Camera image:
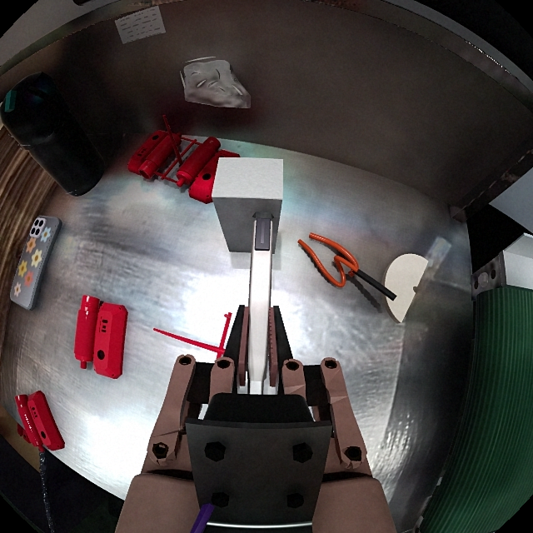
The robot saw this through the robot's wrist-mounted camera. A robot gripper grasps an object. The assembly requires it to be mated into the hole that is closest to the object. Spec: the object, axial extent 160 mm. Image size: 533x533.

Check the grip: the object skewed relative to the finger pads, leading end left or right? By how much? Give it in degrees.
1 degree right
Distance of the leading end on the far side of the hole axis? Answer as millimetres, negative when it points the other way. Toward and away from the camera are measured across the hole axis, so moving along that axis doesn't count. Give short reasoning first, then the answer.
Leading end at (263, 220), hole at (263, 215)
Gap along the axis ≈ 7.0 mm
Pushed straight in, it lands at (263, 213)
Its miss has a component of 2.3 px closer to the camera
Scale that way ≈ 0.59 px/mm
Offset = 2.3 / 0.59 = 3.9 mm
Answer: -3.9
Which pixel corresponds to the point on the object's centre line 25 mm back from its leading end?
(261, 247)
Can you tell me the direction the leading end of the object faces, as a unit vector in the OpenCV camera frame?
[0.04, -0.95, 0.31]
